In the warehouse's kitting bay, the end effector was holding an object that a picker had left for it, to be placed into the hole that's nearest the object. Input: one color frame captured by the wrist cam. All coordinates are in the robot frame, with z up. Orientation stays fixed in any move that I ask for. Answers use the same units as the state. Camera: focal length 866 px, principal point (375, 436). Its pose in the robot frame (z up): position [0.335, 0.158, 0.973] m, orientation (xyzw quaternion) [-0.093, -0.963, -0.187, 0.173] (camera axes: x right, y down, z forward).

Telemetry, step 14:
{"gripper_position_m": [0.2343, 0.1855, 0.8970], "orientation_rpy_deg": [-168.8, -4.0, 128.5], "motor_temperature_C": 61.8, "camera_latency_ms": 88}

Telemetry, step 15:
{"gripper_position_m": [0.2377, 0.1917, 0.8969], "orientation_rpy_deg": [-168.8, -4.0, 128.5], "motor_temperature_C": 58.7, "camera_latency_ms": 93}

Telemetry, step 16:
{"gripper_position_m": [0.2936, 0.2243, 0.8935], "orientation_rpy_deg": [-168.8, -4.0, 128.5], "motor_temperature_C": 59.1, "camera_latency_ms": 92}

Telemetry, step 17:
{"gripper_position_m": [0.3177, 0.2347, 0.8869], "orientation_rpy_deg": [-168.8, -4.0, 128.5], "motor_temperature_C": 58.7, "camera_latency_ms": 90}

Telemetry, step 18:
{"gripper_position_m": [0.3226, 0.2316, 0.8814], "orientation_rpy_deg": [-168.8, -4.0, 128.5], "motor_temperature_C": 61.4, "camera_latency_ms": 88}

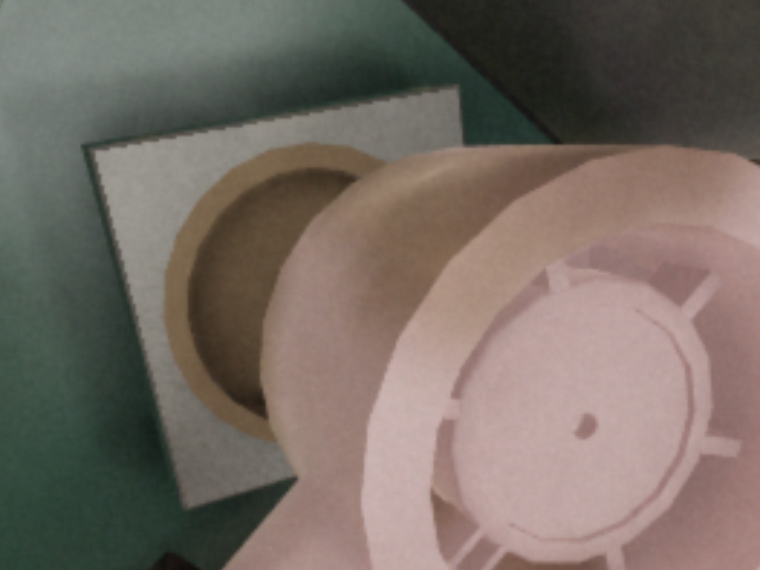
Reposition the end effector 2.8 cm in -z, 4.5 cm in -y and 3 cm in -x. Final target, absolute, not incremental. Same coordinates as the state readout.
[0.2926, 0.1866, 0.8534]
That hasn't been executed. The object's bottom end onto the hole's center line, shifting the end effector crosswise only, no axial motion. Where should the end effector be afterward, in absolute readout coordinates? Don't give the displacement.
[0.3162, 0.2430, 0.8814]
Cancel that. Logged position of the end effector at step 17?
[0.3177, 0.2347, 0.8869]
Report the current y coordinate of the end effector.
0.2316 m
